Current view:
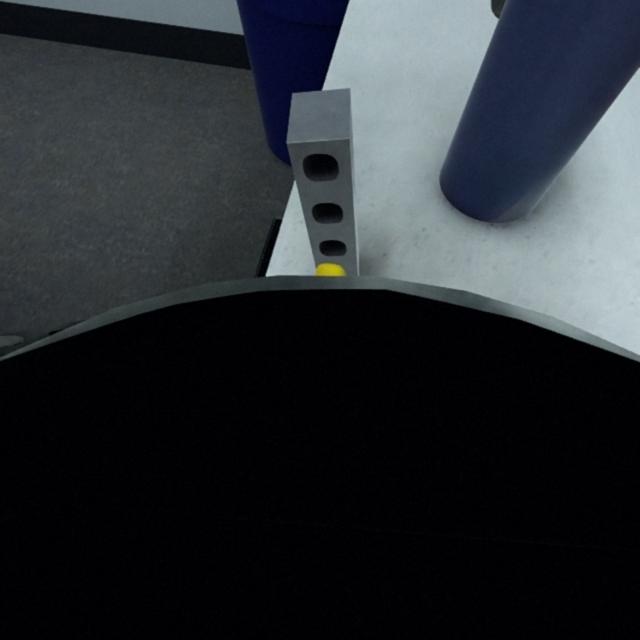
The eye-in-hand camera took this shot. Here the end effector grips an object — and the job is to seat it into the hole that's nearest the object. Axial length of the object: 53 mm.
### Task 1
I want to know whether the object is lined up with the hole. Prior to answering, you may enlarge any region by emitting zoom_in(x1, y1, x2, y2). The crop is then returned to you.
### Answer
zoom_in(270, 170, 390, 290)
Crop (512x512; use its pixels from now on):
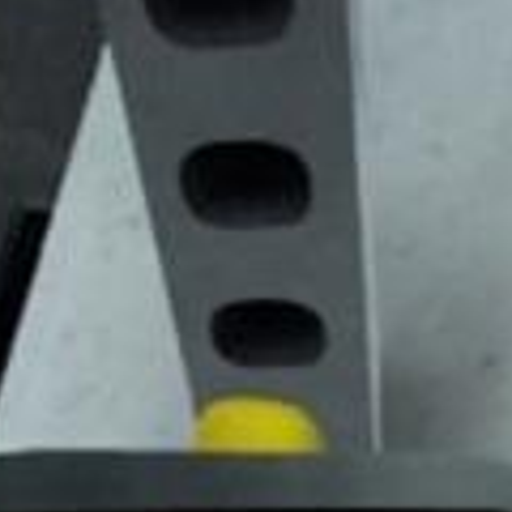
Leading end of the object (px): x=263, y=419
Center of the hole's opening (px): x=245, y=187
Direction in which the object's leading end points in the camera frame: [0.10, -0.92, 0.38]
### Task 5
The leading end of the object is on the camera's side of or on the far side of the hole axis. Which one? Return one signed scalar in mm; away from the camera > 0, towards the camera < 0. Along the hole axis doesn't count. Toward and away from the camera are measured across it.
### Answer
-2.2
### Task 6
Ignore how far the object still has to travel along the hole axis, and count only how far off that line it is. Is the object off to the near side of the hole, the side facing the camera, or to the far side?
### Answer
near
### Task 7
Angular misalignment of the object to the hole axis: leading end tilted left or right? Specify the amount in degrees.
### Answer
Right, 3°
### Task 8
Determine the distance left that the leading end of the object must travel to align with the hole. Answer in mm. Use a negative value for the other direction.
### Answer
2.9
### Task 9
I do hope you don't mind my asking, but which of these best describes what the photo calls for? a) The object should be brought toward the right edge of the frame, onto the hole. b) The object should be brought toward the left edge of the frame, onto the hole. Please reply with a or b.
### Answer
b
